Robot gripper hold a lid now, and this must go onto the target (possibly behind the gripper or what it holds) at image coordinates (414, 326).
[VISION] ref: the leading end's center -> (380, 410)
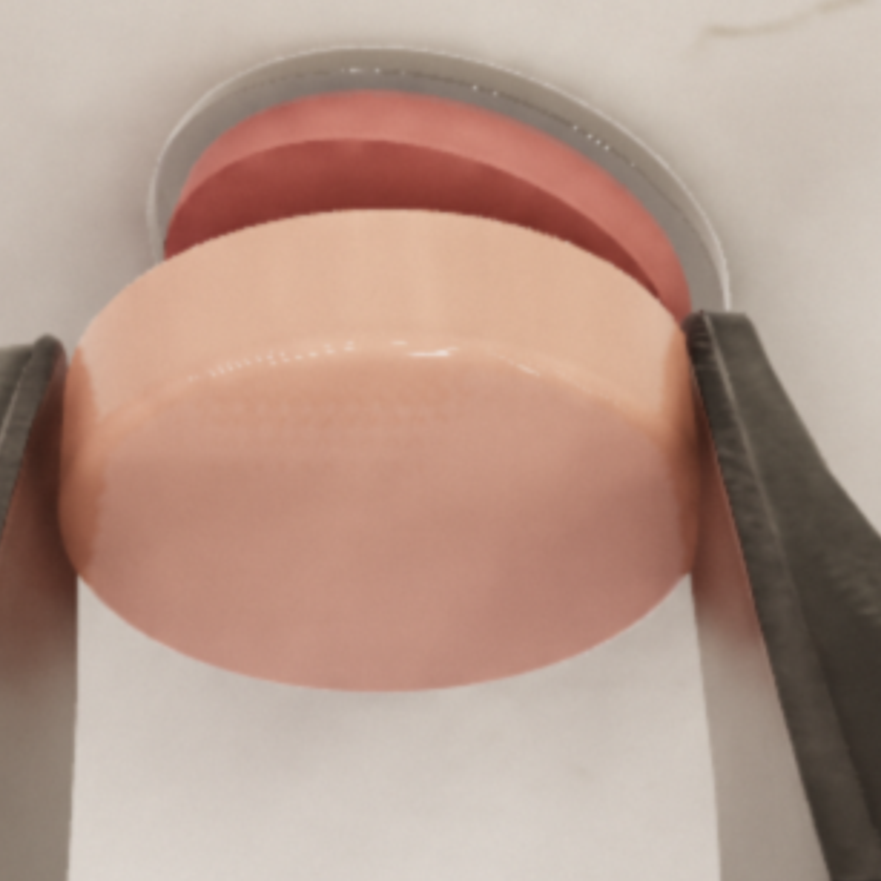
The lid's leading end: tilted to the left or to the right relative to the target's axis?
Left
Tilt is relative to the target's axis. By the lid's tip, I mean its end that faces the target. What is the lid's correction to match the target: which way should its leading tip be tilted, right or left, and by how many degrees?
Right, 15 degrees
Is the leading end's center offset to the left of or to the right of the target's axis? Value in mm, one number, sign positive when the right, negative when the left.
-0.6
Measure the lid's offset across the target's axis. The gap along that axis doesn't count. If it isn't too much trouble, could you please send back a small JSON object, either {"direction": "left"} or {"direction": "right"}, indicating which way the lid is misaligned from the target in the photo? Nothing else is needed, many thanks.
{"direction": "left"}
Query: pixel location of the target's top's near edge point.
(469, 157)
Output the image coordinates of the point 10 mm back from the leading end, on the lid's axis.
(382, 505)
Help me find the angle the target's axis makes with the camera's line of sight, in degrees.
53
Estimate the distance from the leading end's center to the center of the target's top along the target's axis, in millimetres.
9.7
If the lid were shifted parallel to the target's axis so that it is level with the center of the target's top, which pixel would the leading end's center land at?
(407, 327)
